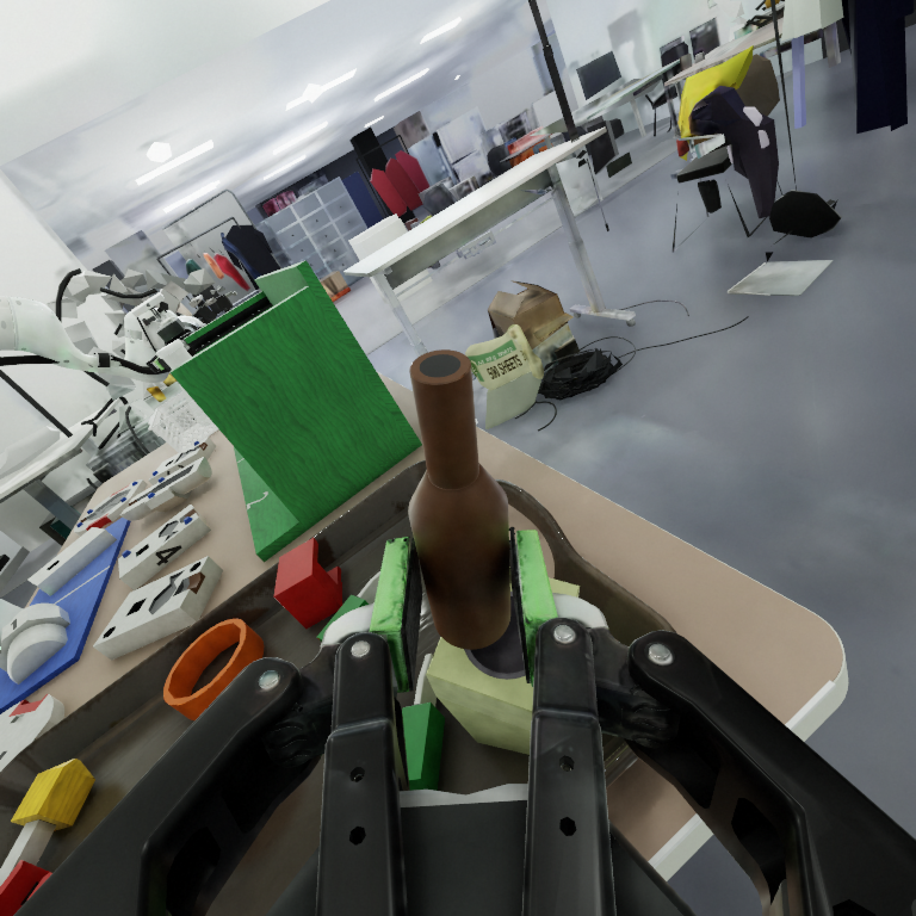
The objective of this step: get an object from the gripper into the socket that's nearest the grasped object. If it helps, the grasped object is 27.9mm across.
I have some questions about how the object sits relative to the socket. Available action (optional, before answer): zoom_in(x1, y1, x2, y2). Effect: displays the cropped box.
zoom_in(260, 390, 660, 790)
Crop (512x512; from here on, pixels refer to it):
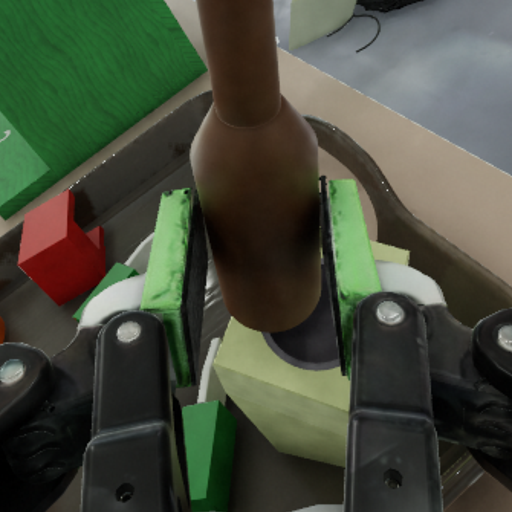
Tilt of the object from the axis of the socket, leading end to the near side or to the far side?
Near side
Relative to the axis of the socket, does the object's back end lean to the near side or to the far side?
Far side
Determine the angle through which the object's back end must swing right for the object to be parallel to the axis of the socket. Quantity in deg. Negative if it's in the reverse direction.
-2
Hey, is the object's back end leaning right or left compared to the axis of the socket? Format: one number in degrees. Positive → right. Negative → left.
2
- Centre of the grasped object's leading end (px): (271, 284)
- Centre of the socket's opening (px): (315, 310)
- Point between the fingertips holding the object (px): (262, 218)
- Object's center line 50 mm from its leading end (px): (256, 171)
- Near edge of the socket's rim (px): (325, 362)
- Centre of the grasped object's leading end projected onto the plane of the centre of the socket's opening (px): (278, 318)
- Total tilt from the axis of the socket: 5°
